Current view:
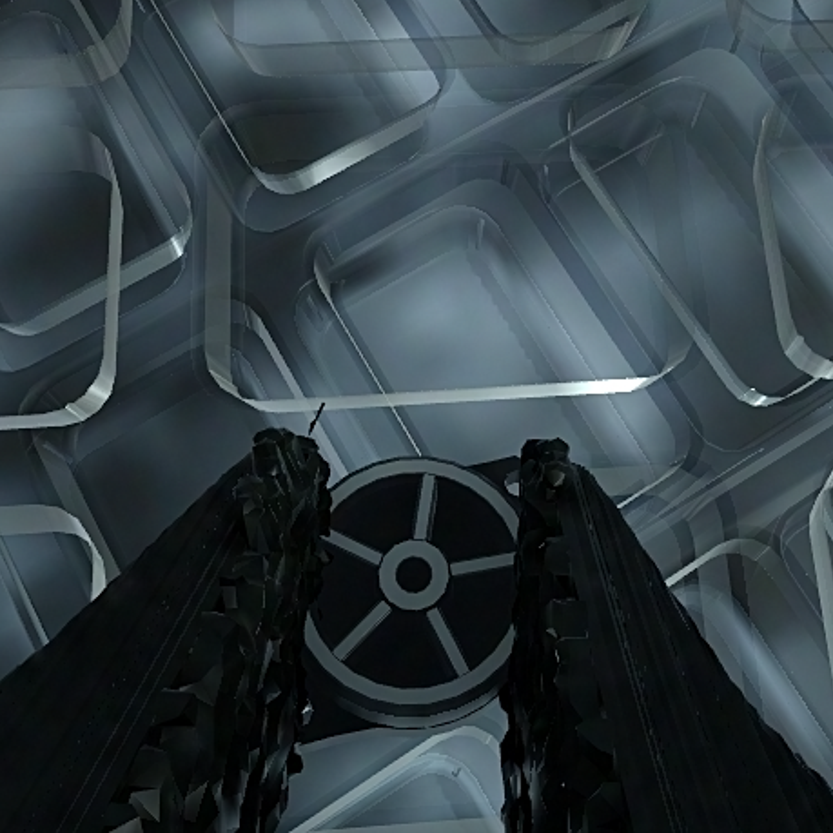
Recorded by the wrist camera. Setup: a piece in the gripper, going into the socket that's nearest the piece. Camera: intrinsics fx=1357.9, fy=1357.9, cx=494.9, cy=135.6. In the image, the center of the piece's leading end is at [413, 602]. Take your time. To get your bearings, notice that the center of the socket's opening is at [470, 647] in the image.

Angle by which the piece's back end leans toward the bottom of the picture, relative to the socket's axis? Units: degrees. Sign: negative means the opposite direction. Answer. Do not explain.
-11

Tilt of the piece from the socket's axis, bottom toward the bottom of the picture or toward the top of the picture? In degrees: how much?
down, 11°

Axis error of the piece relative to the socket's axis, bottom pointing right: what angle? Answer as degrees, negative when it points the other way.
-1

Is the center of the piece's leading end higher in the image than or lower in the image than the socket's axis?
higher

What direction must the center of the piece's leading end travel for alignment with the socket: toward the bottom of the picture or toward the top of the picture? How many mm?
down, 3.0 mm

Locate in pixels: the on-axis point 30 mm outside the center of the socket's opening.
[479, 611]

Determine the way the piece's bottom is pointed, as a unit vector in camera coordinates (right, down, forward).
[-0.05, 0.58, 0.81]

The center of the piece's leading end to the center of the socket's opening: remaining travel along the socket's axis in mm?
Hard to tell from nearly end-on: roughly 0 to 10 mm. A side view would settle it.

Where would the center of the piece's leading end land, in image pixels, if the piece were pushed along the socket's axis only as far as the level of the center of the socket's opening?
[414, 605]

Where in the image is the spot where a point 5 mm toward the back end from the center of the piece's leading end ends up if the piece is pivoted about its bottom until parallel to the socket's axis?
[412, 595]

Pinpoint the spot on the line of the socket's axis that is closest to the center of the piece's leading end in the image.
[470, 644]

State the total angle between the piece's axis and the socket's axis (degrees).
11°
